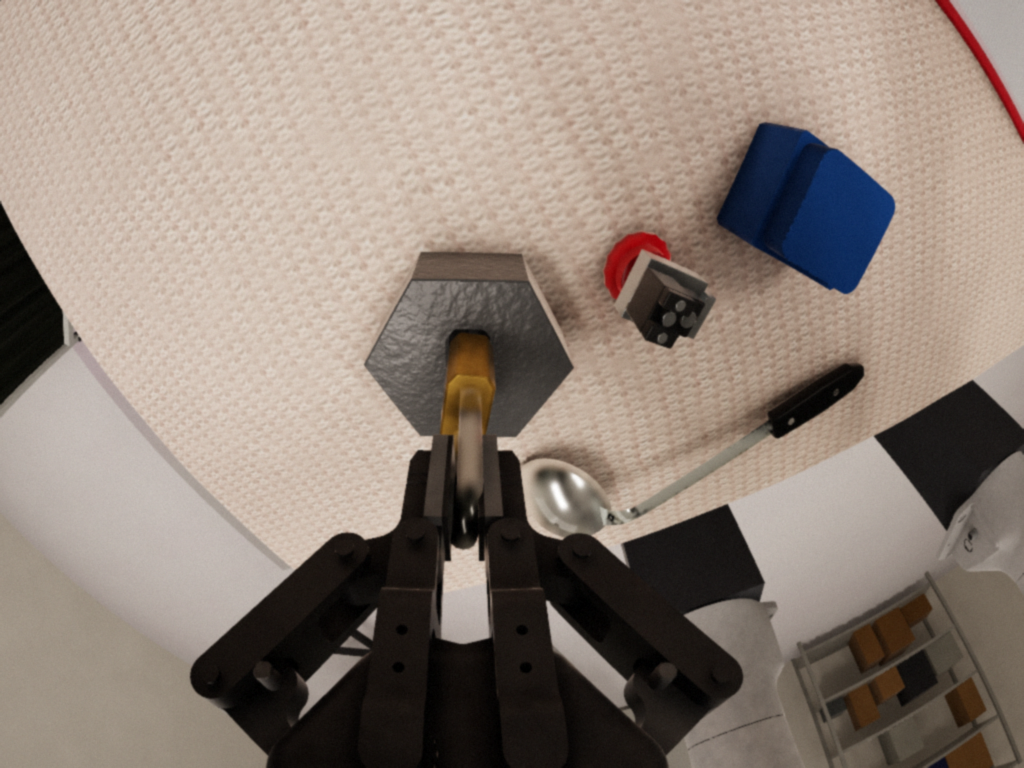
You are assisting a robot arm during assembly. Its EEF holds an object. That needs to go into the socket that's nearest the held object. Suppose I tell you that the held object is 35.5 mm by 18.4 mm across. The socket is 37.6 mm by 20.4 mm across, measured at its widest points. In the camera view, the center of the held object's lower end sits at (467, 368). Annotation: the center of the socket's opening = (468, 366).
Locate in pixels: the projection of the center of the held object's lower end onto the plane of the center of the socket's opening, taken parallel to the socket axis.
(467, 363)
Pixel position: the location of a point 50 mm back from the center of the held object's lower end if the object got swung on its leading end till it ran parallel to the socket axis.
(465, 444)
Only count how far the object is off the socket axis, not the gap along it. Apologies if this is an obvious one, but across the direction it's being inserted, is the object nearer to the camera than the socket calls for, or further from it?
nearer
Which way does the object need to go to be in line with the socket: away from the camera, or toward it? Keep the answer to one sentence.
It needs to go away from the camera.
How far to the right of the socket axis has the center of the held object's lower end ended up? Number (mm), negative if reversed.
-0.5
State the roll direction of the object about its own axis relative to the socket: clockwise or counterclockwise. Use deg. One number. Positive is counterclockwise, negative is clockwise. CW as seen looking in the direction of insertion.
-7.8
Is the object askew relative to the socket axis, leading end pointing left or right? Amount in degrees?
left, 0.3°
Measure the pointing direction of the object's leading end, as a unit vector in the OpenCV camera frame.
[-0.07, -0.57, 0.82]
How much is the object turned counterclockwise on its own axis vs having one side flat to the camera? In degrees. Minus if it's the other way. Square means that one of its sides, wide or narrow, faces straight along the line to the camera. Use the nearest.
-7.0
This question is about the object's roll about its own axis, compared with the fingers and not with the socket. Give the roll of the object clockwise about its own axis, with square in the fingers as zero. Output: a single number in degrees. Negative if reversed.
8.2
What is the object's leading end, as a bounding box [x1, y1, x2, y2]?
[444, 331, 492, 401]
